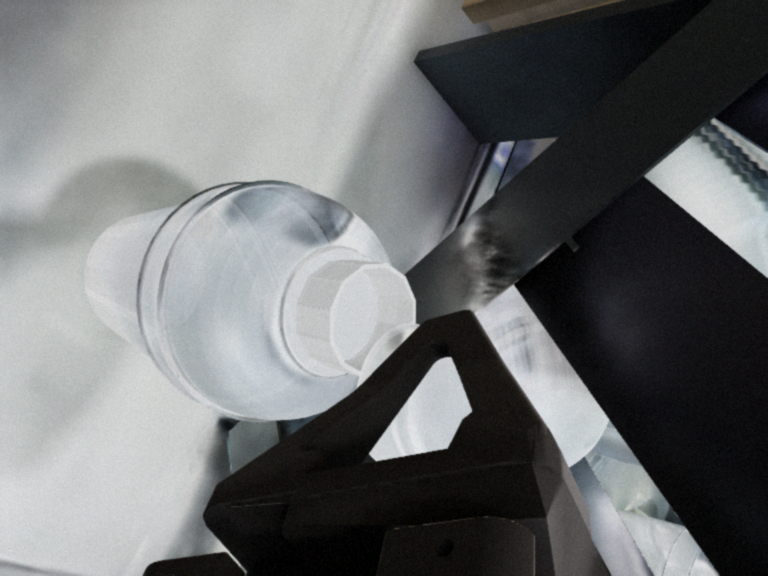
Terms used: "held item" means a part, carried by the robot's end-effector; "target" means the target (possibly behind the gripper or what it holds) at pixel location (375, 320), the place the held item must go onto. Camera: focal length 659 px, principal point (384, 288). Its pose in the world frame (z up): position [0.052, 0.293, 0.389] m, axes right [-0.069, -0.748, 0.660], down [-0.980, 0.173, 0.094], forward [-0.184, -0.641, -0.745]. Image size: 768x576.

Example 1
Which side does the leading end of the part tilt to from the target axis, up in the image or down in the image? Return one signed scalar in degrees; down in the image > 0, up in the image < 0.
5
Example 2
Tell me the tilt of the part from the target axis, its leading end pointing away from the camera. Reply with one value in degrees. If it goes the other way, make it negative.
-3
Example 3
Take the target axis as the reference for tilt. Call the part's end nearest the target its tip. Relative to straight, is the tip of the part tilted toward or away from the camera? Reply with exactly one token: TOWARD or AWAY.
TOWARD
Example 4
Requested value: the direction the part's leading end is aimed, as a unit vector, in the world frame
[-0.05, 0.08, -1.00]
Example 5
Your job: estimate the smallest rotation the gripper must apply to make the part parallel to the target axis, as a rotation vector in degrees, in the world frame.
[-5, -3, 0]
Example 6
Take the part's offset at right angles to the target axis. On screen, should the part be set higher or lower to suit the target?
higher
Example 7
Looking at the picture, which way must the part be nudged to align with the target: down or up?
Up
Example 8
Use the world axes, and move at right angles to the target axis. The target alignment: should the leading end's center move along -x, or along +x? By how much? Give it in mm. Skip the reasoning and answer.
19.5 mm +x
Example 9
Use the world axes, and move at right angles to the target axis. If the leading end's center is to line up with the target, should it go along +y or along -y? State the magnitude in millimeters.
4.3 mm -y
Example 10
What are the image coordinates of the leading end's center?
(408, 395)
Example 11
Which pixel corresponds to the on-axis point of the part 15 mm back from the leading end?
(447, 402)
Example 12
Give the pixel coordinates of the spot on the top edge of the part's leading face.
(421, 324)
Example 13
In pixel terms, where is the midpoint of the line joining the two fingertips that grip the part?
(479, 377)
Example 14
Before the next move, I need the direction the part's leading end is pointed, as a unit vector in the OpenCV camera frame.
[-0.71, -0.03, 0.70]
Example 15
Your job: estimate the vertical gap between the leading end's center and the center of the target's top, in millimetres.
17.7
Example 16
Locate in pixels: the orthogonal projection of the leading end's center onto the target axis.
(414, 327)
